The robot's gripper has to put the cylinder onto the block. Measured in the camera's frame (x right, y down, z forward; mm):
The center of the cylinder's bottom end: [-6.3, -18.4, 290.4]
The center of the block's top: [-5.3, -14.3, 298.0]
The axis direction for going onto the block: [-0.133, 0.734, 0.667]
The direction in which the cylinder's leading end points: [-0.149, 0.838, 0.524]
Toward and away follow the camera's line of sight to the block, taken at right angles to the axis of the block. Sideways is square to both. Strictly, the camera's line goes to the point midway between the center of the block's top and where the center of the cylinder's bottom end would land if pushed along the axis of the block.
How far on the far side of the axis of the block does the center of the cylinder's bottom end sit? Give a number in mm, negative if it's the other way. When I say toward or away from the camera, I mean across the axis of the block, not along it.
-3

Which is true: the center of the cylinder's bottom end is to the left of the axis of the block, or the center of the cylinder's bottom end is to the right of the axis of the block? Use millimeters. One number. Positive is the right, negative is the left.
-2

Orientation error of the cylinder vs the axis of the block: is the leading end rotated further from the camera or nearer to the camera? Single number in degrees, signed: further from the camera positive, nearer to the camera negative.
-10.2

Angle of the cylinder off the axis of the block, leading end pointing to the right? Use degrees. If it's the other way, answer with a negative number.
-0.3
